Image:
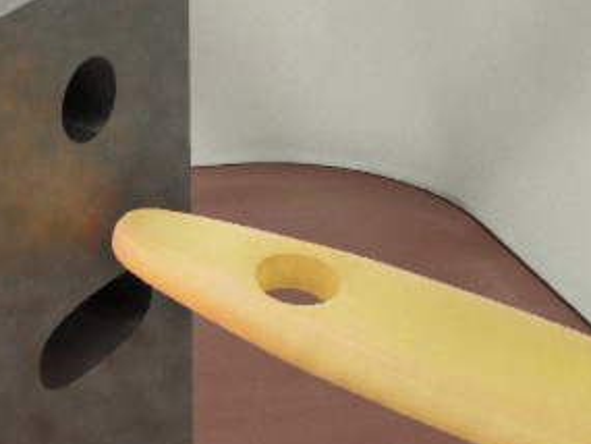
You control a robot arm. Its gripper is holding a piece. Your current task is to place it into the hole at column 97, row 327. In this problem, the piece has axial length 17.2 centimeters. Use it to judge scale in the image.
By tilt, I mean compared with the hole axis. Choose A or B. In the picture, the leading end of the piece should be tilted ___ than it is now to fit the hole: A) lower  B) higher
A

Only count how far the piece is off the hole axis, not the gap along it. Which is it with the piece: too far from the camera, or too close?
Too close to the camera, 5.6 mm.

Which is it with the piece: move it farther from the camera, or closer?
Move it farther from the camera, 5.6 mm.

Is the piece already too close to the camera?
Yes

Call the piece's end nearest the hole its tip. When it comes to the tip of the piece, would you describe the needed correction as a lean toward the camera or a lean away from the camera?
Away

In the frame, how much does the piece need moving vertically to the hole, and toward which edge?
8.9 mm, toward the bottom edge

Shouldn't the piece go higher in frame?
No
